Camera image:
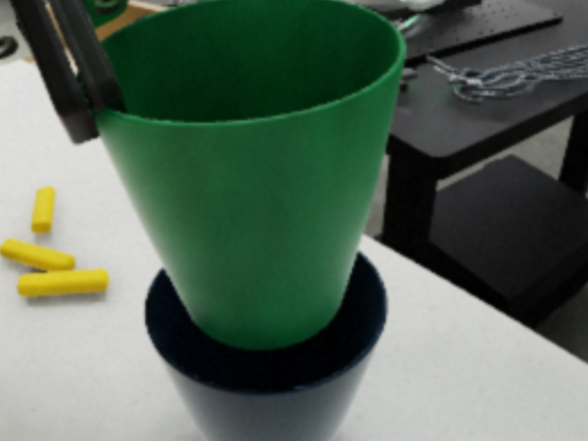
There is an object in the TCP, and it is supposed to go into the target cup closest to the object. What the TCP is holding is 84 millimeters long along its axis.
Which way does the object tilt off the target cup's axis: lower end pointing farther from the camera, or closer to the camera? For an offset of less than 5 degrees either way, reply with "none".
none

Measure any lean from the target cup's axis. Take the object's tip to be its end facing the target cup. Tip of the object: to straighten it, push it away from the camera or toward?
Toward

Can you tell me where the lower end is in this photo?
(263, 288)

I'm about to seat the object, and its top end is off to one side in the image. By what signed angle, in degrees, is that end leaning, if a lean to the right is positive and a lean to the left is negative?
-2.3°

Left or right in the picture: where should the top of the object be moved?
Right

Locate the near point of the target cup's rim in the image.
(268, 391)

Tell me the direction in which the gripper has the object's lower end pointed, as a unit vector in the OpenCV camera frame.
[0.15, 0.75, 0.64]

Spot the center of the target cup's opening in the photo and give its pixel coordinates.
(265, 295)

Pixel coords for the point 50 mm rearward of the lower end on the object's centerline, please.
(250, 157)

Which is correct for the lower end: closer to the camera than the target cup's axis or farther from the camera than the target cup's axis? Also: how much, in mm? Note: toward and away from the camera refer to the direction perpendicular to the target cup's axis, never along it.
farther, 0.4 mm

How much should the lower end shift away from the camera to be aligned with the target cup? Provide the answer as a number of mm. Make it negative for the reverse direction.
-0.4

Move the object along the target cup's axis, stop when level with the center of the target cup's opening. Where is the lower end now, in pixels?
(264, 295)

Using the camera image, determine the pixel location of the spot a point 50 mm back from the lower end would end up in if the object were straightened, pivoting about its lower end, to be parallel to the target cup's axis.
(257, 152)

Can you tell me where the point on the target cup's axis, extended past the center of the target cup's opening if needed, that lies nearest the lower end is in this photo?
(265, 288)
